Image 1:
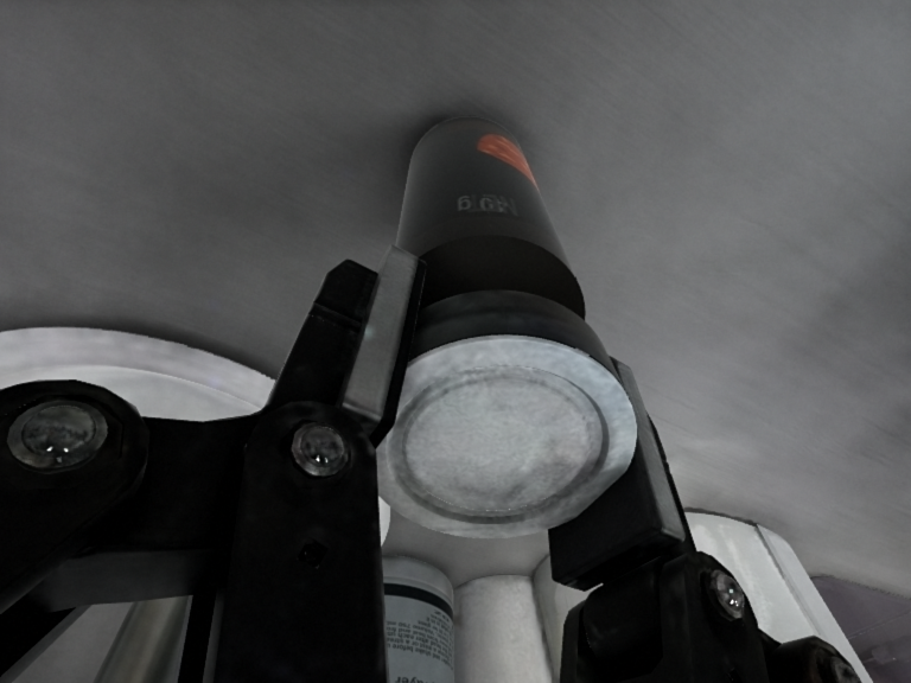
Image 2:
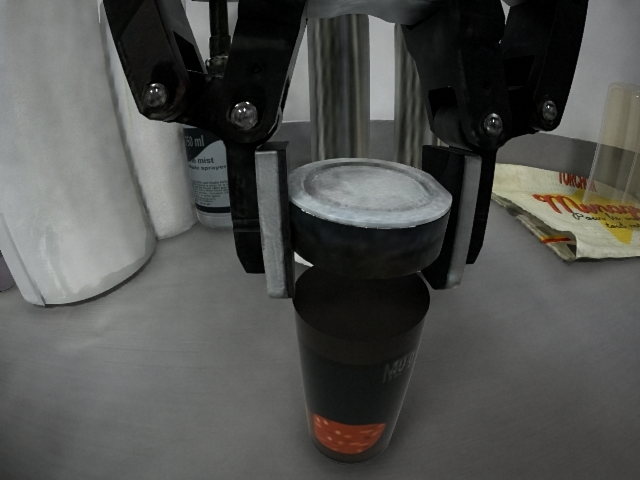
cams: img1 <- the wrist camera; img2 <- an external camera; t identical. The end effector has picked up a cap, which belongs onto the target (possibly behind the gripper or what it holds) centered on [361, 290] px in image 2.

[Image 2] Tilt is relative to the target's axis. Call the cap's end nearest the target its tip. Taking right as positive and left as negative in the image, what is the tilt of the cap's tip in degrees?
-3°
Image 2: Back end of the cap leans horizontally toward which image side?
Right
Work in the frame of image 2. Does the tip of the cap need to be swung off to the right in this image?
Yes.
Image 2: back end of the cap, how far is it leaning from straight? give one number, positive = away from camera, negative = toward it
-3°
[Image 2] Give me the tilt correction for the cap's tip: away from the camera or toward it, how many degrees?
Toward the camera, 3°
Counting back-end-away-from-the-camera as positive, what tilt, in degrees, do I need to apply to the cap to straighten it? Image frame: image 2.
3 degrees
